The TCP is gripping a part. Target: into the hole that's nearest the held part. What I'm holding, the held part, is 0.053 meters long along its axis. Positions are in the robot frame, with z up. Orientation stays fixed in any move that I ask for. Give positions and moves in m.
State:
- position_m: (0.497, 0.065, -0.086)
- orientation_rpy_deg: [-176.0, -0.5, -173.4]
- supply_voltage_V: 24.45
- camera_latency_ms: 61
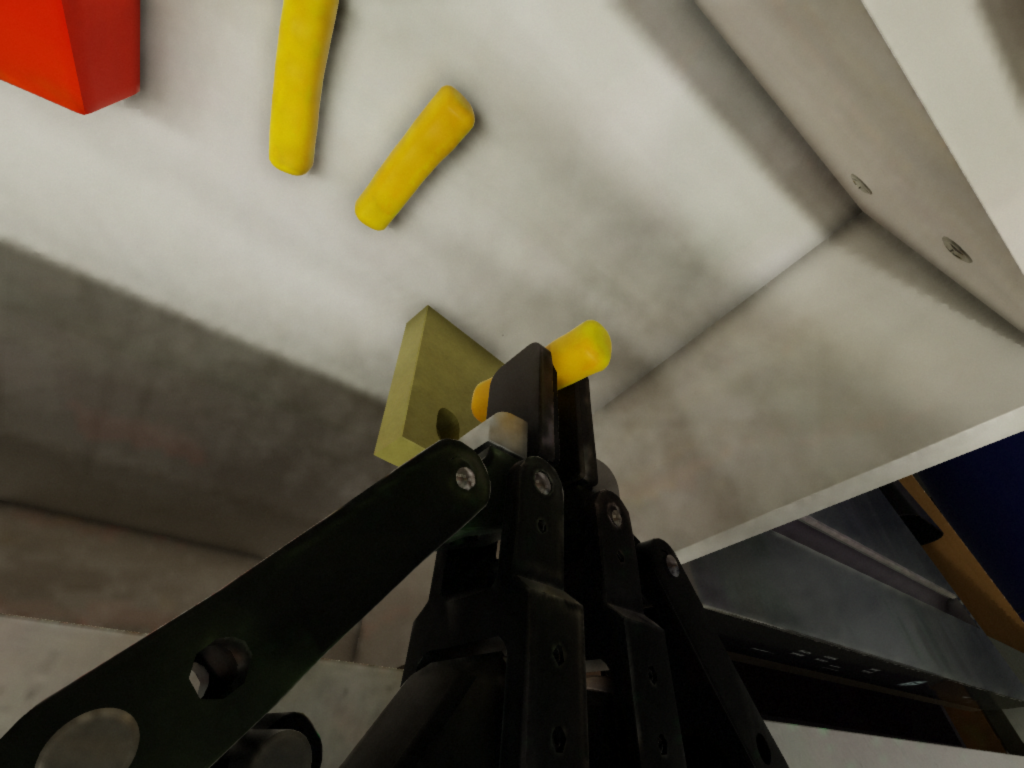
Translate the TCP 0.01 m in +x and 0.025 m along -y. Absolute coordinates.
(0.507, 0.040, -0.086)
